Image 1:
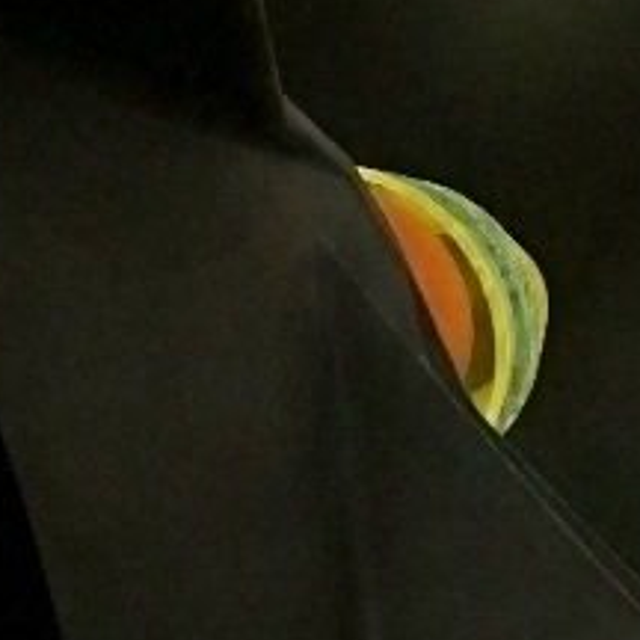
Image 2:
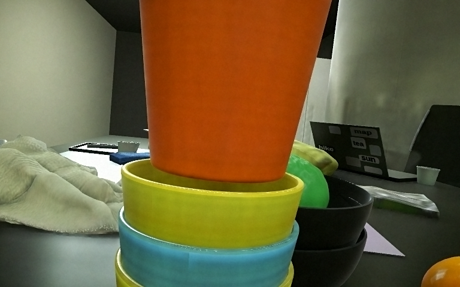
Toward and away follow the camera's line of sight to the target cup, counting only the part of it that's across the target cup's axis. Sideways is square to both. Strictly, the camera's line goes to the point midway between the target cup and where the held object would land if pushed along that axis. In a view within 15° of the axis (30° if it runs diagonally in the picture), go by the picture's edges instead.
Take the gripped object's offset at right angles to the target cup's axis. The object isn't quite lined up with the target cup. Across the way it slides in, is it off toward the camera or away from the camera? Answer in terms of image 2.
toward

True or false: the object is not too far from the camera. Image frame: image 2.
True

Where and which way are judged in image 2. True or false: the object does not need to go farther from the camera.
False

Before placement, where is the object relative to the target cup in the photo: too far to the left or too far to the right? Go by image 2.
It's too far to the right.
